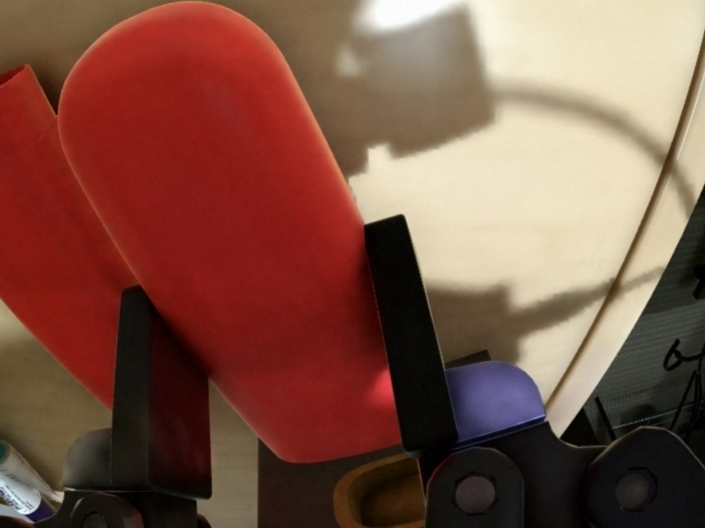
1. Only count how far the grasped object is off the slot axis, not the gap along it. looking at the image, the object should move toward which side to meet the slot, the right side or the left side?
the right side
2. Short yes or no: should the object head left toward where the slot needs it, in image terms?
No
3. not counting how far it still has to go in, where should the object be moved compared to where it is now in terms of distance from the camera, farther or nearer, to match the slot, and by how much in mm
nearer, 12.9 mm
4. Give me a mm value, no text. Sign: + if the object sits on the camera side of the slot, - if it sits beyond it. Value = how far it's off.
-12.9
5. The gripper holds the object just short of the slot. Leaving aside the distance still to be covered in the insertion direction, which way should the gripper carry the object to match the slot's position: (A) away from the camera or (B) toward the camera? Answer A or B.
B
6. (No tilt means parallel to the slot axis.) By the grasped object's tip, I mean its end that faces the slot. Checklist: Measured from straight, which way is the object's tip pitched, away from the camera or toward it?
The tip is pitched 2° away from the camera.
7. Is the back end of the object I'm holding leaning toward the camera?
Yes.
